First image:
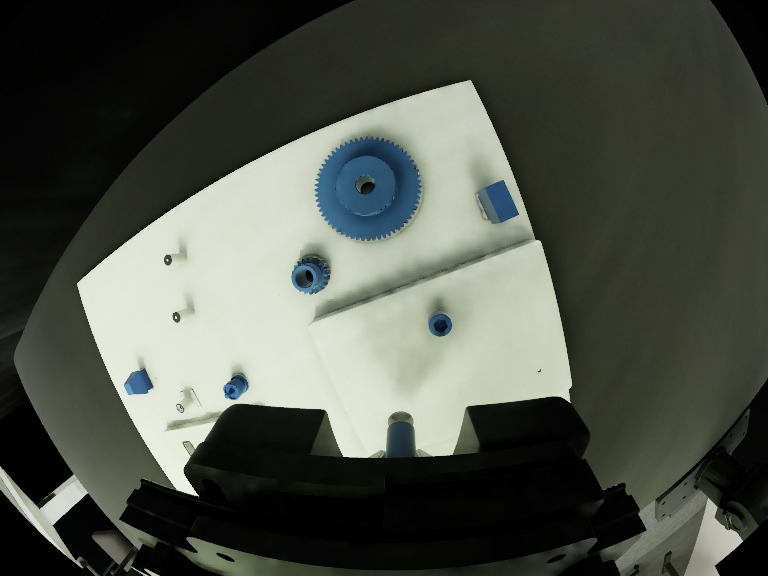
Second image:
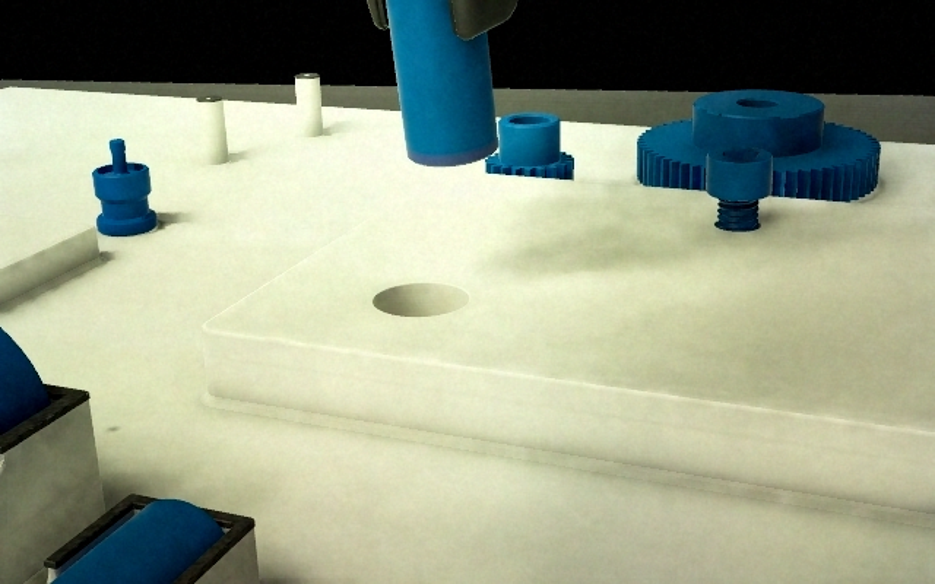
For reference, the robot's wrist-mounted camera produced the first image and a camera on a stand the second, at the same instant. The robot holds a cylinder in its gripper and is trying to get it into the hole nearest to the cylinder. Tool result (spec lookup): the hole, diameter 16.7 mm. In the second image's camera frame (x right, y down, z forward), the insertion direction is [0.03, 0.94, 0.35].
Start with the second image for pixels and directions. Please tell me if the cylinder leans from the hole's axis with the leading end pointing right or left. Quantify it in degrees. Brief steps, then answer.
Leading end at (453, 152)
20 mm back along its center line: (439, 38)
If it were straight, that would be at (449, 36)
The difference has a component of 10.0 px left
At about 5.98 px/mm, that's 10.0 / 5.98 = 1.7 mm
Its tail end leans asin(1.7 / 20) = 5° that way, so its leading end points right
Answer: right, 5°
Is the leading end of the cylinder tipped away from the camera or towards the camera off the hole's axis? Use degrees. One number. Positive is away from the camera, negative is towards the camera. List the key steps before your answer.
If it were straight, the cylinder would be seen about 76° from end-on
It's seen about 71° from end-on
Its tail end leans 76 - 71 = 5° towards the camera, so its leading end points away from the camera
Answer: 5
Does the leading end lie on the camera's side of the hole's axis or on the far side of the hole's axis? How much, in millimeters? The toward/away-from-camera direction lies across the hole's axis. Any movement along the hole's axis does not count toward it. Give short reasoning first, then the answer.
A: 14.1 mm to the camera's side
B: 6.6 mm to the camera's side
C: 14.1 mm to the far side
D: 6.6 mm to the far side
The second image: leading end at (453, 152), hole at (421, 298)
The first image: leading end at (400, 431), hole at (400, 422)
Let g be the gap along the axis, d the offset away from the second image's camera, and s the offset to the right in the second image
s ≈ 6.5 mm
In the second image it looks 25.1 mm out along the axis: 0.94 g + 0.35 d - 0.01 s = 25.1
In the first image it looks 5.3 mm out along the axis: 0.54 g - 0.61 d - 0.58 s = 5.3
Solving: g = 24.3 mm, d = 6.6 mm
Answer: D
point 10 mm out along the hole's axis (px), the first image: (400, 430)
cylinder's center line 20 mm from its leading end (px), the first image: (400, 455)
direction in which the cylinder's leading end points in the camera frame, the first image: [0.05, -0.26, 0.96]
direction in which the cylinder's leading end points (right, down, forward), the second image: [0.11, 0.90, 0.42]
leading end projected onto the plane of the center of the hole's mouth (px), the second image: (457, 283)
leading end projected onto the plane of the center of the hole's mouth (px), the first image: (400, 410)
